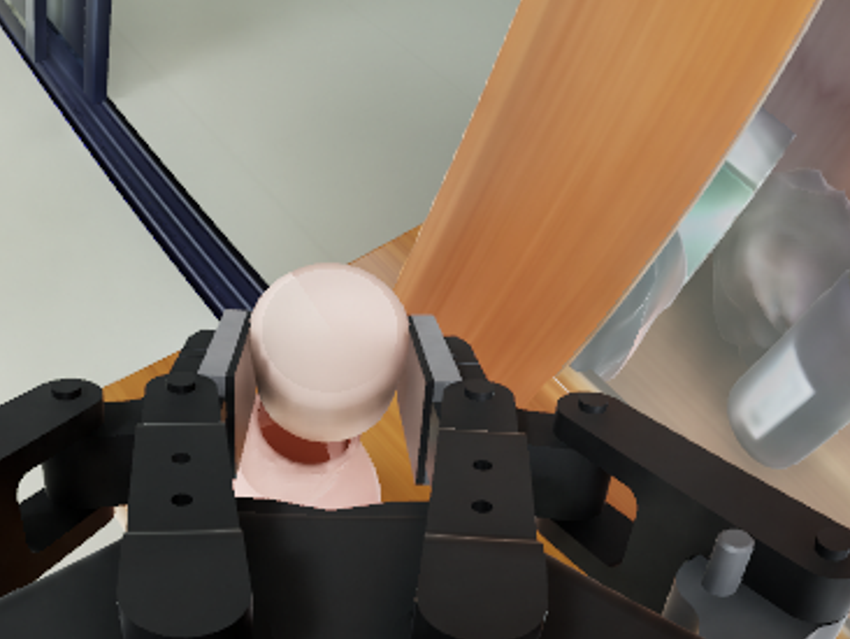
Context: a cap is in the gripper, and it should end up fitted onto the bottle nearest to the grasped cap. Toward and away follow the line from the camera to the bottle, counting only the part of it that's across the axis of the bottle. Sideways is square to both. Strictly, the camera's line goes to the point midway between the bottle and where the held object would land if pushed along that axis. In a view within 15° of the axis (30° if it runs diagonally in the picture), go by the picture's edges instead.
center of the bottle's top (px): [306, 419]
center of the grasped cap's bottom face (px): [326, 374]
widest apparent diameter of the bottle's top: 114 px
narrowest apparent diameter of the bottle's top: 97 px
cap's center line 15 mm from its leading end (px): [328, 351]
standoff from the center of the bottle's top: 21 mm
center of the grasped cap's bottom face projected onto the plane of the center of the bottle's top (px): [307, 415]
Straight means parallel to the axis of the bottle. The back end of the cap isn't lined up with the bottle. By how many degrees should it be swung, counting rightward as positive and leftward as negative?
+6.7°
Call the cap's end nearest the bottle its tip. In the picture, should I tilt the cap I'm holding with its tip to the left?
Yes
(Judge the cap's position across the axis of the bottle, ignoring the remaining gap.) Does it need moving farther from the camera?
No.
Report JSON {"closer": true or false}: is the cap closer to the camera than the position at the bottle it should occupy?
{"closer": false}
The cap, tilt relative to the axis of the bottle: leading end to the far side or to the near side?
far side
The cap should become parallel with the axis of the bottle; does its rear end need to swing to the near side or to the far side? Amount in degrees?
15.0° to the far side
